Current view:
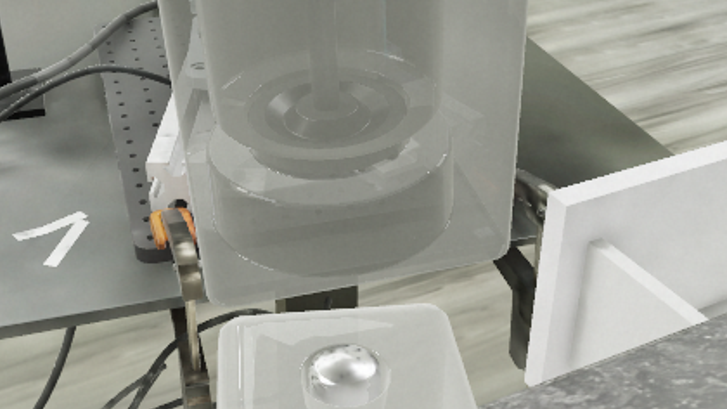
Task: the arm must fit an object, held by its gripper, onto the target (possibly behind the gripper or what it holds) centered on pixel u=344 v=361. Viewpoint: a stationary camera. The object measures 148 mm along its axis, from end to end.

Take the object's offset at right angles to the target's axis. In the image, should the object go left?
No

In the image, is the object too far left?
Yes

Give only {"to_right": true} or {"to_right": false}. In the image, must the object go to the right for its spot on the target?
{"to_right": true}

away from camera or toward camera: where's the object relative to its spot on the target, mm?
away from camera, 9.1 mm

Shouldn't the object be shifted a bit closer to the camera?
Yes

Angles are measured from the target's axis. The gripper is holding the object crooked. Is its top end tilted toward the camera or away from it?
toward

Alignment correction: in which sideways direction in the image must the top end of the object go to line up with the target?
Right
